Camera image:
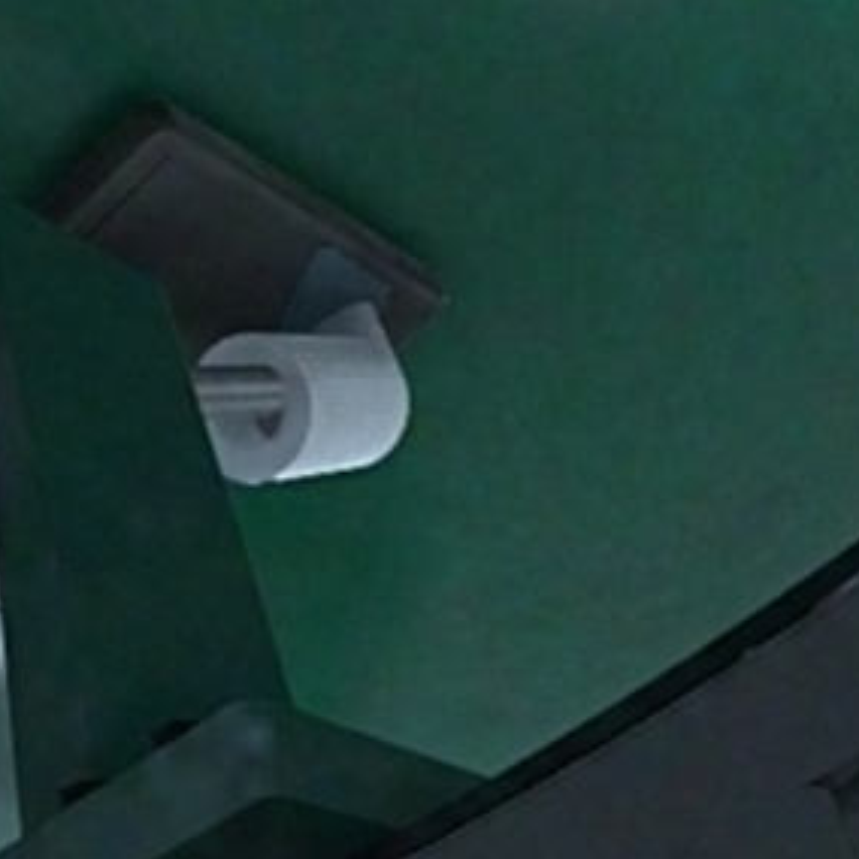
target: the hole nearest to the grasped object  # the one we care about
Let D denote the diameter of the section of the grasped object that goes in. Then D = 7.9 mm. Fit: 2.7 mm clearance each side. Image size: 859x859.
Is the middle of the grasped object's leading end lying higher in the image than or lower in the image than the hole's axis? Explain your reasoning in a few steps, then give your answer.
Leading end at (262, 390), hole at (247, 408)
Gap along the axis ≈ 0.4 mm
Pushed straight in, it lands at (263, 390)
Its miss has a component of 17.4 px up in the image
Scale that way ≈ 6.34 px/mm
Offset = 17.4 / 6.34 = 2.7 mm
Final answer: higher
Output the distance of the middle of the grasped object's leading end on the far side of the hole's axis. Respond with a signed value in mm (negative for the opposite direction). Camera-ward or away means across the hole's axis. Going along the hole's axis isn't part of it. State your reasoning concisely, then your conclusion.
Leading end at (262, 390), hole at (247, 408)
Gap along the axis ≈ 0.4 mm
Pushed straight in, it lands at (263, 390)
Its miss has a component of 17.4 px closer to the camera
Scale that way ≈ 5.45 px/mm
Offset = 17.4 / 5.45 = 3.2 mm
Final answer: -3.2
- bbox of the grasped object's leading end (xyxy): [240, 364, 285, 415]
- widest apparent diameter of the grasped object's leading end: 51 px
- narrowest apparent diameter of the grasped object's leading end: 44 px
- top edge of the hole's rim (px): (244, 365)
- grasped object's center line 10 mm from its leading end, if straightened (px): (229, 391)
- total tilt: 1°
